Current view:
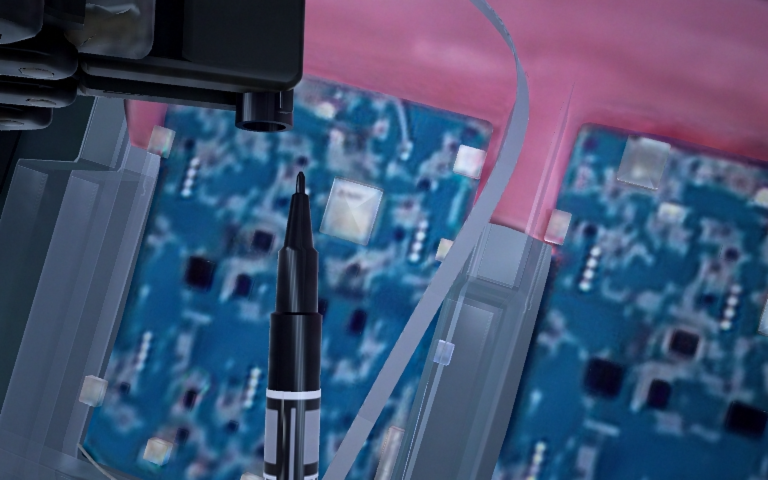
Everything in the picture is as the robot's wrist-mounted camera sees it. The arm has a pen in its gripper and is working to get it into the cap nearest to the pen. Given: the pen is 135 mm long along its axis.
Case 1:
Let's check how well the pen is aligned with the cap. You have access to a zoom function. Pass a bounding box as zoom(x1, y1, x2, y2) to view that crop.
zoom(200, 70, 470, 340)
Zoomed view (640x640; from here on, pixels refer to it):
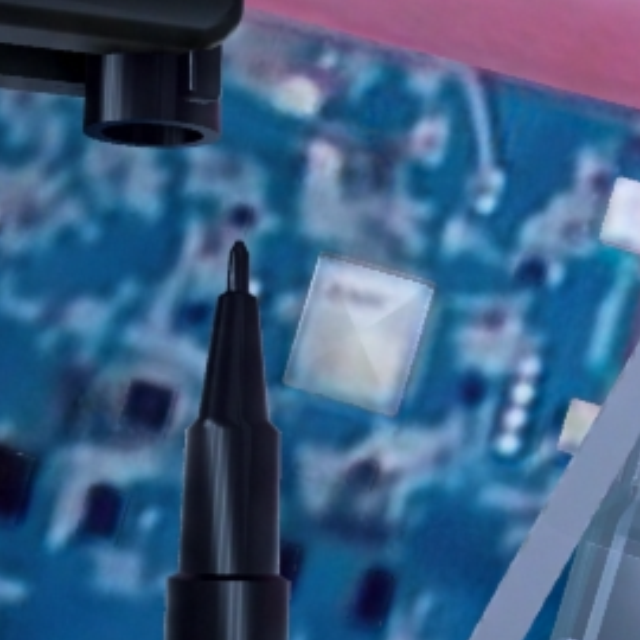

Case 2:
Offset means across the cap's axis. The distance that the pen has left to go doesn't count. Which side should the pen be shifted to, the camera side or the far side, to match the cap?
The far side, 3 mm.

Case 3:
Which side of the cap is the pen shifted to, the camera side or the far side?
The camera side, 3 mm.

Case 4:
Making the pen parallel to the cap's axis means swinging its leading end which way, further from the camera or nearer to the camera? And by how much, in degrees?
0°

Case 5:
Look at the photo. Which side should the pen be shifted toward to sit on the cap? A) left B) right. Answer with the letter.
A

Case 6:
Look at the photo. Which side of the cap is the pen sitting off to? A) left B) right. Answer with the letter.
B

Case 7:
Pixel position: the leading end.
(239, 241)

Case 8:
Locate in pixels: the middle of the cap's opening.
(152, 133)

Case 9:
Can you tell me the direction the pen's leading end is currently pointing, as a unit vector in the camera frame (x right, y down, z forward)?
[0.03, -1.00, 0.07]

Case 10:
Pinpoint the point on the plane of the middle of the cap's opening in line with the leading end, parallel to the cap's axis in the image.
(244, 130)
